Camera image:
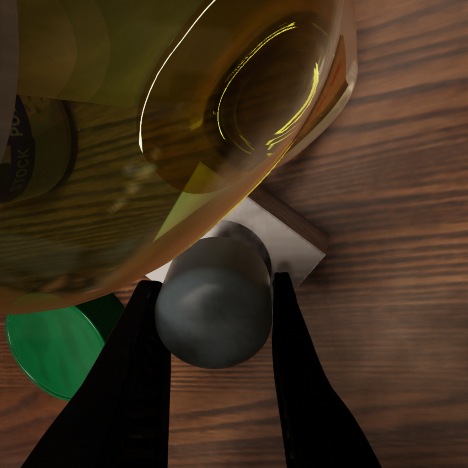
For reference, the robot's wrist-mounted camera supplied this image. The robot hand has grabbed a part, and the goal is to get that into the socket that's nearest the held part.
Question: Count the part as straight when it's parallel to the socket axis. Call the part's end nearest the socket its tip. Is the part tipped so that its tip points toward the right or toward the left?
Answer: Its tip points toward the left.
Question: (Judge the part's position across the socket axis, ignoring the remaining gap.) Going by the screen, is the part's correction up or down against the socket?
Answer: The correction is down on the screen.
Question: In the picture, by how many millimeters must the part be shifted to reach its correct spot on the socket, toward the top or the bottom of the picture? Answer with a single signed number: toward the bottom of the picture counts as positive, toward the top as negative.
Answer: +3.6 mm
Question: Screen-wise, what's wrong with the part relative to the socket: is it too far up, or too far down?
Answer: It's too far up on the screen.
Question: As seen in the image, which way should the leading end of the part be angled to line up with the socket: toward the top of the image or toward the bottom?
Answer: bottom
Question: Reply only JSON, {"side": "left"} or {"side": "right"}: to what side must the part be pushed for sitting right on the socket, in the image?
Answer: {"side": "left"}
